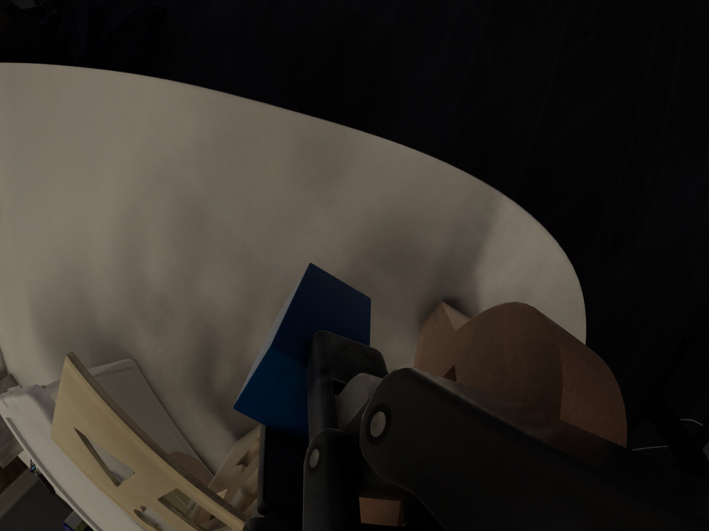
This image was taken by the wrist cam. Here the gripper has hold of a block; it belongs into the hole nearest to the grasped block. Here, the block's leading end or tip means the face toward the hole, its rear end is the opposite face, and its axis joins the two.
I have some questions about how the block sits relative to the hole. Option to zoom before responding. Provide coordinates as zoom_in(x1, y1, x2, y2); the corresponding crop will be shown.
zoom_in(240, 181, 590, 531)
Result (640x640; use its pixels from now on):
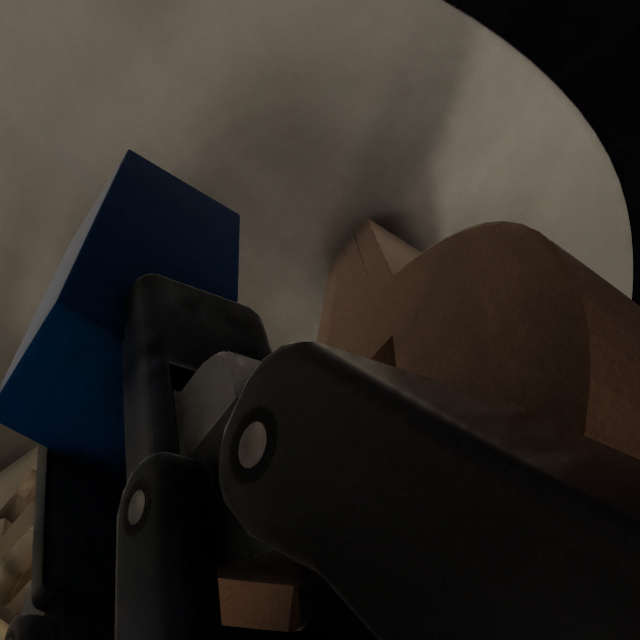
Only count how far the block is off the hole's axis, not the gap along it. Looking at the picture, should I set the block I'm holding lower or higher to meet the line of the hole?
lower
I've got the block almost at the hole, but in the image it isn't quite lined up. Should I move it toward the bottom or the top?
bottom
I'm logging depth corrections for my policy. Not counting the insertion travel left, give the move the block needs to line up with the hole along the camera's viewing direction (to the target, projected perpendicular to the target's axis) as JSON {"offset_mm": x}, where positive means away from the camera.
{"offset_mm": -4}
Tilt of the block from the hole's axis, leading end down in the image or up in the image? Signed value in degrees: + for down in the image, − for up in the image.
-3
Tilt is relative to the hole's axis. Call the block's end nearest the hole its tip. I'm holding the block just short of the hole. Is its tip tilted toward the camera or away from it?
Away from the camera.
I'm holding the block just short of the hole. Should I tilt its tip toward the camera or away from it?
Toward the camera.
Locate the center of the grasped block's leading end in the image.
(197, 338)
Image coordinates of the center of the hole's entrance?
(349, 475)
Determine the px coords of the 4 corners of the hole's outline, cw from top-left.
(392, 334), (413, 557), (286, 639), (309, 423)
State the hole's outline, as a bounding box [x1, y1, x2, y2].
[286, 334, 413, 639]
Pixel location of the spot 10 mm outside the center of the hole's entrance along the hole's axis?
(308, 454)
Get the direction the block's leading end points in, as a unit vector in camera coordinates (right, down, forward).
[0.84, 0.51, 0.15]
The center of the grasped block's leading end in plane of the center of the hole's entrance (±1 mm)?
no
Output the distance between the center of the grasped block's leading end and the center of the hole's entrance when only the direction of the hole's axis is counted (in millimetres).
40
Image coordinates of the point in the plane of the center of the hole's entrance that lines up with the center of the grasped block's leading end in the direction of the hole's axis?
(363, 430)
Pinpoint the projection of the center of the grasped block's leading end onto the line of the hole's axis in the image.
(174, 382)
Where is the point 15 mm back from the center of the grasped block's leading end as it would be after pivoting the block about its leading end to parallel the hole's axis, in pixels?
(131, 298)
